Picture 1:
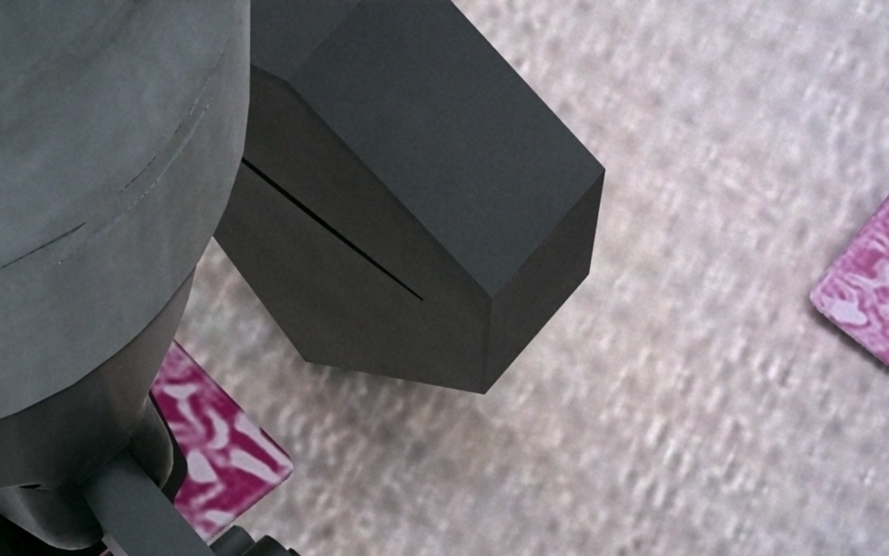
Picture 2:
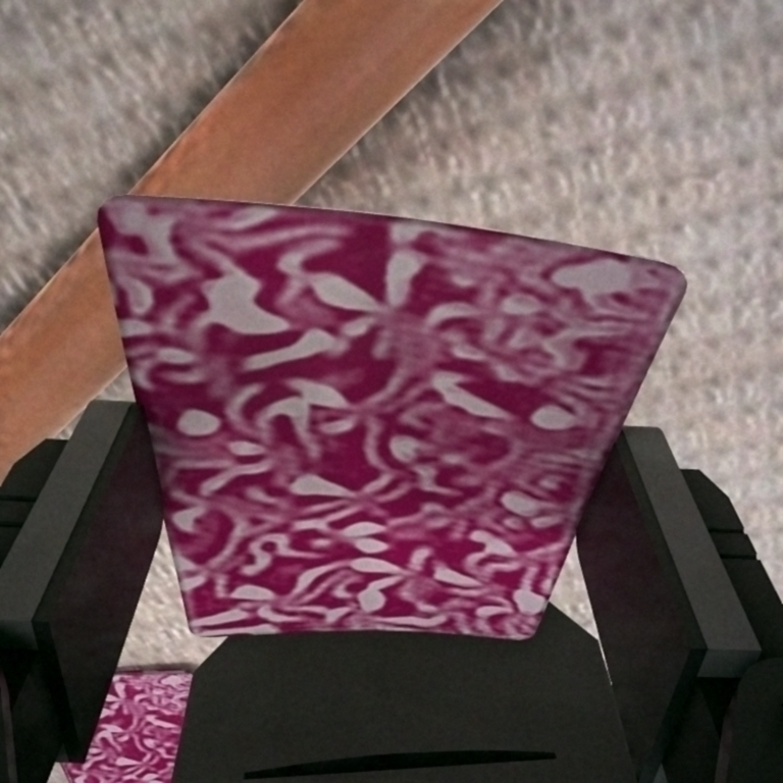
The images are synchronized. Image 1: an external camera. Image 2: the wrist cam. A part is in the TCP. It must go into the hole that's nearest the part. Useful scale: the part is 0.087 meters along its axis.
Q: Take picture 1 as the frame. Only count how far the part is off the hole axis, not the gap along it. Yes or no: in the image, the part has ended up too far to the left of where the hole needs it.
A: No
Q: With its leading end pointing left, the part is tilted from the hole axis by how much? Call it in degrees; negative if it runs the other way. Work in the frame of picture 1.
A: -10
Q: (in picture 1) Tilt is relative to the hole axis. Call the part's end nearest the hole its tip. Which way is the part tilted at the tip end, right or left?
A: Right
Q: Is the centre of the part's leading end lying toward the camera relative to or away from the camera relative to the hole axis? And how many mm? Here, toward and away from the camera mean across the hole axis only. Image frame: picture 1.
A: Away, 2.3 mm
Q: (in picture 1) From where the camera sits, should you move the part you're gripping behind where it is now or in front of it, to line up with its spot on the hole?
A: In front
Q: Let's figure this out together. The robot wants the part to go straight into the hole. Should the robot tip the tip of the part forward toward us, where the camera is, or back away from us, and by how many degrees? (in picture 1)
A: Forward toward us, 12 degrees.
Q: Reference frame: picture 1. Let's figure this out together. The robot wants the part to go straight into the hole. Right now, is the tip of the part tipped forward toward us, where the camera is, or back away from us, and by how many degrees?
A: Back away from us, 12 degrees.
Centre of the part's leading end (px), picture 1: (188, 348)
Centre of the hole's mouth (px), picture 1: (293, 199)
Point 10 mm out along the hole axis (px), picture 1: (255, 241)
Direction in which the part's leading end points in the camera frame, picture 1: [0.70, -0.53, 0.48]
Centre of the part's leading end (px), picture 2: (365, 635)
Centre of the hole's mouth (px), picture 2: (398, 761)
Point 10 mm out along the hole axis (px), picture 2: (394, 728)
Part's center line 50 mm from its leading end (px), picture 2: (375, 454)
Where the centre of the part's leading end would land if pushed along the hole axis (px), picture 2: (381, 747)
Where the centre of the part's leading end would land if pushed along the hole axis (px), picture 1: (307, 217)
